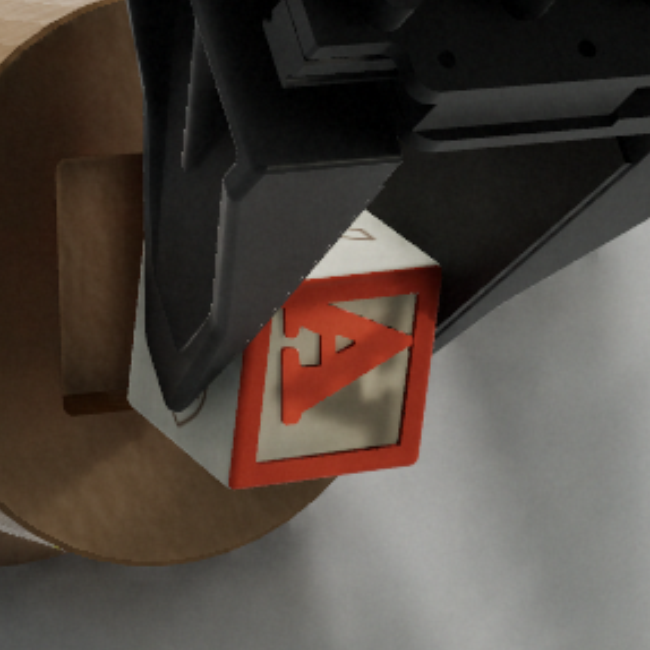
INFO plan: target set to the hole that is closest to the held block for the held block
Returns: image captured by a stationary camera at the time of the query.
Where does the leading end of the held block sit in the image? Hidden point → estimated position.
x=229, y=293

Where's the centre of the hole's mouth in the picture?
x=172, y=278

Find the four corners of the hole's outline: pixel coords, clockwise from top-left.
x=55, y=159, x=280, y=140, x=286, y=393, x=63, y=419

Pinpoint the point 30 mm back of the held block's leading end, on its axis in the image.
x=336, y=379

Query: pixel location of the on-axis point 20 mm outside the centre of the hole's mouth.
x=243, y=293

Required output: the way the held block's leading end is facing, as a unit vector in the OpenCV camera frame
[-0.52, -0.39, 0.76]

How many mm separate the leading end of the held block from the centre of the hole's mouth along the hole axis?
15.6 mm

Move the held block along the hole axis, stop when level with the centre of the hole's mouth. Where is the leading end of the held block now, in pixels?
x=174, y=281

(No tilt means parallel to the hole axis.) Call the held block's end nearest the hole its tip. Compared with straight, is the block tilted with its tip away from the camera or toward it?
It's tilted with its tip toward the camera.

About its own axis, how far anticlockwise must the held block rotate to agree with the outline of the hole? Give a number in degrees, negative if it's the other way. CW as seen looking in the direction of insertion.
-1

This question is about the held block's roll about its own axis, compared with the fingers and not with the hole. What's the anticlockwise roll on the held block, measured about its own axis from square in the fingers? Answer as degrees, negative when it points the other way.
+1

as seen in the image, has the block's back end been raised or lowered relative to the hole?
it's been lowered.

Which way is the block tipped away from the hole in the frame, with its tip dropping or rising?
rising
